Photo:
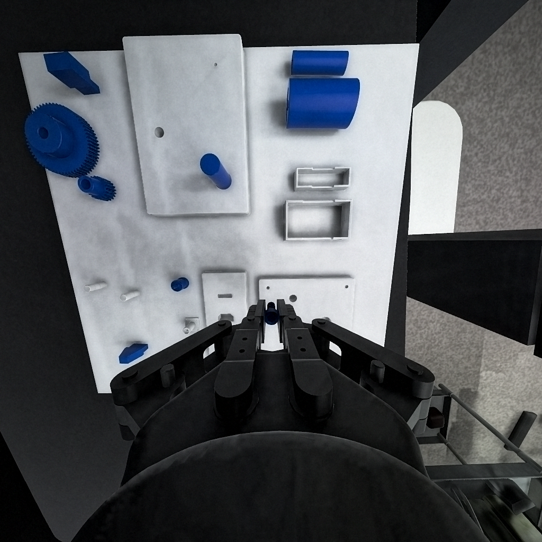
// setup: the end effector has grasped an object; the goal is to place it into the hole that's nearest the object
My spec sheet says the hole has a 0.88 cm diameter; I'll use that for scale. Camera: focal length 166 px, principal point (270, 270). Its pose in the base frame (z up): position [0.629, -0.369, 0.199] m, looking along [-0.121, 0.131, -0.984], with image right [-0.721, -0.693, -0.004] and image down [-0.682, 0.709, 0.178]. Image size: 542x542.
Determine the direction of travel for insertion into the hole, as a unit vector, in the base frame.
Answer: [0.00, 0.00, -1.00]
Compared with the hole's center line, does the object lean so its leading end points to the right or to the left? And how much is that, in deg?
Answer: 0.7° left
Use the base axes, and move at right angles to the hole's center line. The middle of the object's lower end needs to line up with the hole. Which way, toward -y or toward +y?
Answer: -y
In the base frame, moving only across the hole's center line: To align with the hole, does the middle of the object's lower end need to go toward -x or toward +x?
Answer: -x
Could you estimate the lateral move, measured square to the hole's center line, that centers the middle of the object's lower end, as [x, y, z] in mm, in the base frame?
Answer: [-19.5, -16.5, 0.0]
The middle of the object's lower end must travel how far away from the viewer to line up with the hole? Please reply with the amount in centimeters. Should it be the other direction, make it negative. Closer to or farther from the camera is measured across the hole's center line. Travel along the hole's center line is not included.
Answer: 0.63
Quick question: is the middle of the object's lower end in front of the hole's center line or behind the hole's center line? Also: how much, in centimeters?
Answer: 0.63 cm in front
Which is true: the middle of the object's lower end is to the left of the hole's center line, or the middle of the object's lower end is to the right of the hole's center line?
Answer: left
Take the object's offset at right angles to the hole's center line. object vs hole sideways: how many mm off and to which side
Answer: 24.7 mm, left
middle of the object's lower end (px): (271, 305)
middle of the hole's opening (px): (293, 298)
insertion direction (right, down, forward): [0.00, -0.18, 0.98]
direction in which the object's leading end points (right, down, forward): [-0.01, -0.18, 0.98]
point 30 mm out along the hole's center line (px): (296, 308)
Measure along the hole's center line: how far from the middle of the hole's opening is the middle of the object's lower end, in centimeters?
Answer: Can't tell exactly from this far: about 1.30 to 3.40 cm. A closer look would settle it.
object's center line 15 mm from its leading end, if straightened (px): (271, 311)
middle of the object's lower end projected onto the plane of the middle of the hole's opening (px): (271, 297)
